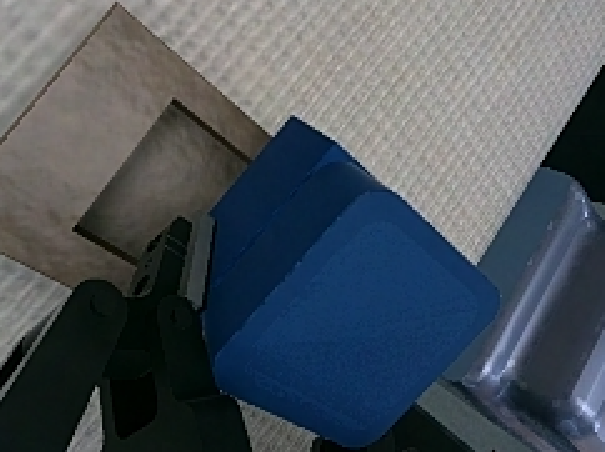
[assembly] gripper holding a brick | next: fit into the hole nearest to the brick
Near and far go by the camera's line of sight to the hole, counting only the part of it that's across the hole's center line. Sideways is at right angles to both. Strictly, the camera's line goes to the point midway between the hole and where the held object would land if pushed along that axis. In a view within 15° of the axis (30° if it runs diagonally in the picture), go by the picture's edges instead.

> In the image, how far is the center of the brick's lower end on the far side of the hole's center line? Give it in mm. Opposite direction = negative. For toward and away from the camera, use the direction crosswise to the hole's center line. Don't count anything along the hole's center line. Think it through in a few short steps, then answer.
Leading end at [296, 231], hole at [190, 206]
Gap along the axis ≈ 35.8 mm
Pushed straight in, it lands at [258, 213]
Its miss has a component of 62.4 px away from the camera
Scale that way ≈ 2.14 px/mm
Offset = 62.4 / 2.14 = 29.2 mm
=> +29.2
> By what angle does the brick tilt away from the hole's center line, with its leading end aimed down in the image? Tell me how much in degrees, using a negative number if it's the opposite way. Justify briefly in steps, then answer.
Leading end at [296, 231]
50 mm back along its center line: [355, 315]
If it were straight, that would be at [385, 274]
The difference has a component of 50.7 px down in the image
At about 3.8 px/mm, that's 50.7 / 3.8 = 13.3 mm
Its tail end leans asin(13.3 / 50) = 15° that way, so its leading end points up in the image
=> -15
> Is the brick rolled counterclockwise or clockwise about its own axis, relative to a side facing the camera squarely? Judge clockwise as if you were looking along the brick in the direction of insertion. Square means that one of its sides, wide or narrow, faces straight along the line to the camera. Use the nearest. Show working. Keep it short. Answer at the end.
Across its leading end, its midline runs from [242, 292] to [351, 168]
Square to the camera, that would run from [227, 280] to [364, 183]
So it's rolled about 16° counterclockwise
=> counterclockwise
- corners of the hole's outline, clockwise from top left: [174, 97], [285, 187], [205, 305], [71, 230]
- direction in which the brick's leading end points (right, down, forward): [-0.28, -0.33, 0.90]
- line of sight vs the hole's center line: 17°
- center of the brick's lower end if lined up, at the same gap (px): [216, 224]
